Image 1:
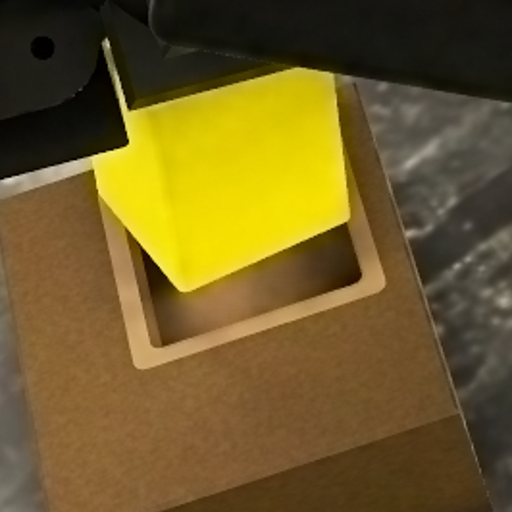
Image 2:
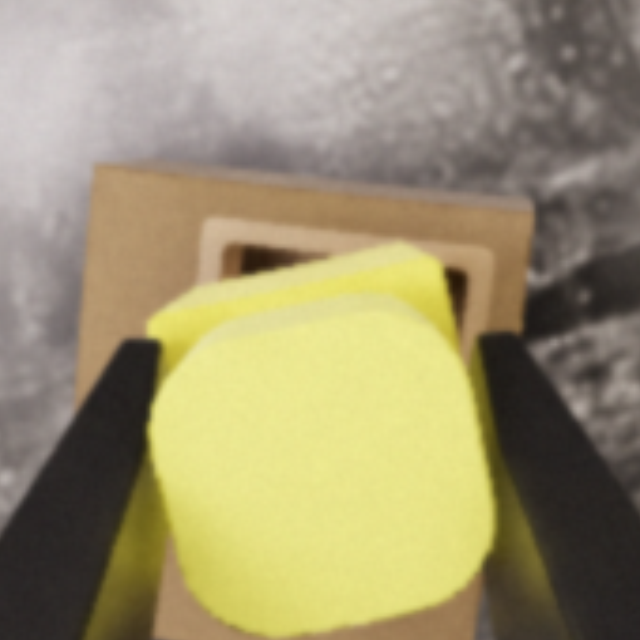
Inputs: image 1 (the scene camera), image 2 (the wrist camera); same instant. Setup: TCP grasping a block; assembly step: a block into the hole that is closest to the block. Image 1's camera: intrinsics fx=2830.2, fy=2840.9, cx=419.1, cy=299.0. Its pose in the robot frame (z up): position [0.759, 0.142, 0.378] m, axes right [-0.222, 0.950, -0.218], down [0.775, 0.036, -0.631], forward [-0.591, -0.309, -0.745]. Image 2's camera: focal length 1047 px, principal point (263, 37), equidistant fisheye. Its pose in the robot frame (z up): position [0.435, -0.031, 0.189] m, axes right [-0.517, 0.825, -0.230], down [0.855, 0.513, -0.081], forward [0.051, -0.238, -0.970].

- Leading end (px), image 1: (223, 205)
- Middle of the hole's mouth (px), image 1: (237, 237)
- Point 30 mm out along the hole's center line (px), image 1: (187, 114)
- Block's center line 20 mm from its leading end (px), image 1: (208, 110)
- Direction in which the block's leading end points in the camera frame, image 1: [0.07, 0.74, 0.67]
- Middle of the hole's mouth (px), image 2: (331, 376)
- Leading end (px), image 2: (322, 374)
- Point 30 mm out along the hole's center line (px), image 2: (288, 434)
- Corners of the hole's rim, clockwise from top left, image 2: (223, 240), (469, 269), (438, 507), (201, 470)
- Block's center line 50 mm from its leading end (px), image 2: (323, 459)
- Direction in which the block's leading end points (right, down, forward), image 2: [0.05, 0.16, 0.99]
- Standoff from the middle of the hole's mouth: 6 mm
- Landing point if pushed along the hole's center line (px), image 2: (330, 364)
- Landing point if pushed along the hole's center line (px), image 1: (233, 230)

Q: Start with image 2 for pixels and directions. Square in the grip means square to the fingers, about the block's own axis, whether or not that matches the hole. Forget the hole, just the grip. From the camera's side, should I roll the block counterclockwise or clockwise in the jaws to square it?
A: clockwise

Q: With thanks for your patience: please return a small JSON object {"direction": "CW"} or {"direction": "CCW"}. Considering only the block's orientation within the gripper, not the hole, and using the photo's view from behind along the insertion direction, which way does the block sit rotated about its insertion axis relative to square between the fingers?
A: {"direction": "CCW"}

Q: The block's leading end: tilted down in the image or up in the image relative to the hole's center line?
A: Down

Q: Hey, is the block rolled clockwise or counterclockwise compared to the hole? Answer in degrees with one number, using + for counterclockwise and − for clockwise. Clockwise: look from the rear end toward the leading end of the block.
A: 19

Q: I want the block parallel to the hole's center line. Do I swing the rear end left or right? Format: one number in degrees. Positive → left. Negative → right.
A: 10

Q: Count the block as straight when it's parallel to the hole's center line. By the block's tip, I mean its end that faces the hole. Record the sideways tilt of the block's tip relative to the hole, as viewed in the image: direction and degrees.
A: Left, 10°

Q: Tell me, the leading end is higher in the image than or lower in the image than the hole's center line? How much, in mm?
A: Higher, 2 mm

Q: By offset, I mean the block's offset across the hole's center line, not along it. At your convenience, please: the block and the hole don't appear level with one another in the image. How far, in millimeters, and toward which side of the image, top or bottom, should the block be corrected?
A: Toward the bottom, 2 mm
